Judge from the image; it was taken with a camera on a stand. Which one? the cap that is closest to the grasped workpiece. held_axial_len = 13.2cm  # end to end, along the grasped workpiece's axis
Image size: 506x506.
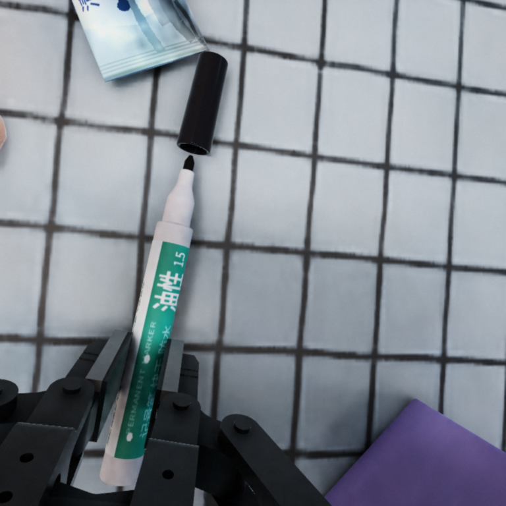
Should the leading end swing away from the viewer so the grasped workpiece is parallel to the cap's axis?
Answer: no
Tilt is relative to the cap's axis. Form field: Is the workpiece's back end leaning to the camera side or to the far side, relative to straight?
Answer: The back end leans 4° to the camera side.
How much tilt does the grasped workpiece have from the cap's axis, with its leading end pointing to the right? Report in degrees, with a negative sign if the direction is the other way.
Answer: 0
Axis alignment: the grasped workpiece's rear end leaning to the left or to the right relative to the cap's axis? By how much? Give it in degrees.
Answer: 0 degrees
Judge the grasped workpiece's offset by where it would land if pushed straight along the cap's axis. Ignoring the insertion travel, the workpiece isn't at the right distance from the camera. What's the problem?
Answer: It's too close to the camera.
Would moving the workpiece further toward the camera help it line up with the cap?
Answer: No
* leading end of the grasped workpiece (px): [191, 155]
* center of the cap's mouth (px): [193, 149]
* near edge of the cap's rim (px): [194, 145]
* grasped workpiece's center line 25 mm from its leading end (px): [178, 211]
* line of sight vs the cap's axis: 74 degrees
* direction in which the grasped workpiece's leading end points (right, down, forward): [0.19, -0.97, 0.13]
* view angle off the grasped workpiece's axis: 70 degrees
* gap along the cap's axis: 3.8 mm
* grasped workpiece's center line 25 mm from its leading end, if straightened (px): [178, 212]
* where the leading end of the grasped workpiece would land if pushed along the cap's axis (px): [192, 147]
